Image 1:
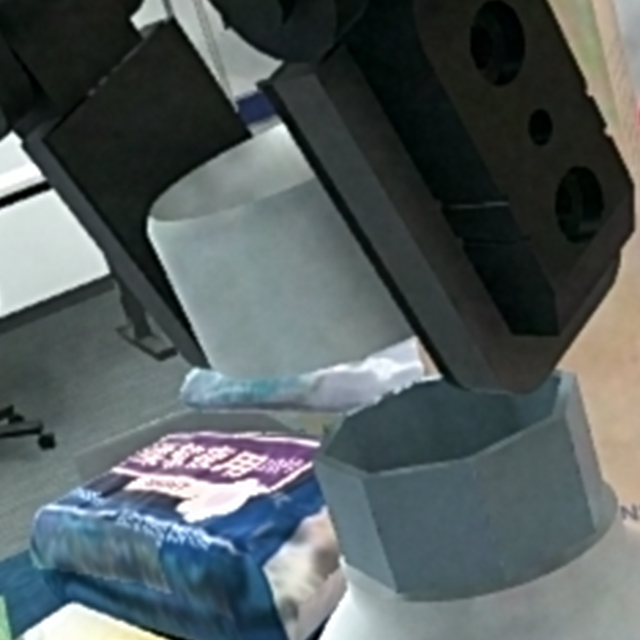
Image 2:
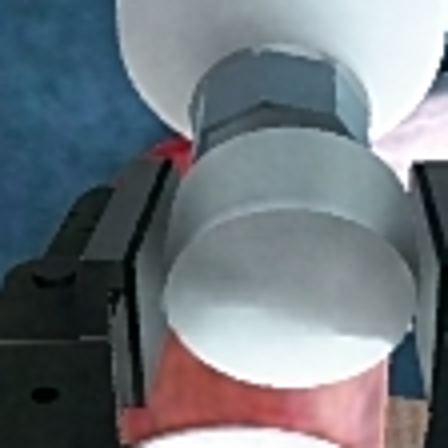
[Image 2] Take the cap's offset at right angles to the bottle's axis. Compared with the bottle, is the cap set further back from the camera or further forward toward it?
Further forward
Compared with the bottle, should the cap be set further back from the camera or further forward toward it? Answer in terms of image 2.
Further back
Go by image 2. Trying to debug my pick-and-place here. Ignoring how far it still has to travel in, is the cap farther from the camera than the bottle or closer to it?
Closer
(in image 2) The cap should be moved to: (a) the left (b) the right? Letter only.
a
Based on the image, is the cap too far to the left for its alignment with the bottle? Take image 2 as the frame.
No
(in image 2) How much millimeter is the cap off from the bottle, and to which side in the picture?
2 mm to the right
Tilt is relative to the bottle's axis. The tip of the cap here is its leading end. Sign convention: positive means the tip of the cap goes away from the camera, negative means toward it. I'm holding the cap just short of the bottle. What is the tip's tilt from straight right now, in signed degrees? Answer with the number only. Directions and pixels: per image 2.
6
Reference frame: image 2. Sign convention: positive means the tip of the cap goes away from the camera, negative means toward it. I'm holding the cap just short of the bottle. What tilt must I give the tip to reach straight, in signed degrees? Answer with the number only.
-6
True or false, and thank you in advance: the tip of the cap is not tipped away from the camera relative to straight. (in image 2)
False
